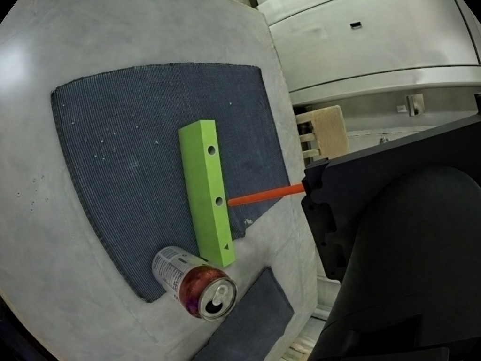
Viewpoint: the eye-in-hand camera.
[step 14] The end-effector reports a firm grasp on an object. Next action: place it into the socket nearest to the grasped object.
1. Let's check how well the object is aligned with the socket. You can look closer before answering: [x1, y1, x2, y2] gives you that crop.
[180, 150, 280, 250]
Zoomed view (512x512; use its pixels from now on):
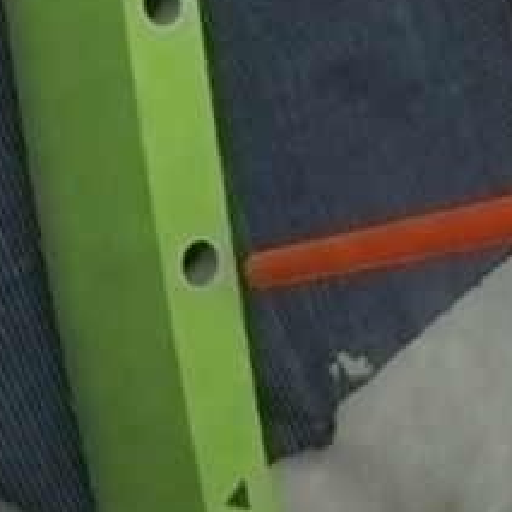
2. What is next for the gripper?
Swing the object's rear end 12 deg toward the bottom of the picture and 4 deg further from the camera, pivoting on its leading end. Move the object 2 mm nearer to the camera. Then slide it straight in.
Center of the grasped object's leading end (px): [256, 271]
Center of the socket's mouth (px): [200, 264]
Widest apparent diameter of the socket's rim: 47 px
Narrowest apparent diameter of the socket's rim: 36 px
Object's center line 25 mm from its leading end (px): [324, 257]
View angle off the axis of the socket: 40 deg
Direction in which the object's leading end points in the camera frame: [-0.68, 0.21, 0.71]
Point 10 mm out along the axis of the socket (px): [225, 267]
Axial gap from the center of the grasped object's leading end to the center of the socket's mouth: 20 mm
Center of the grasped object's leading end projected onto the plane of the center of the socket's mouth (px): [205, 265]
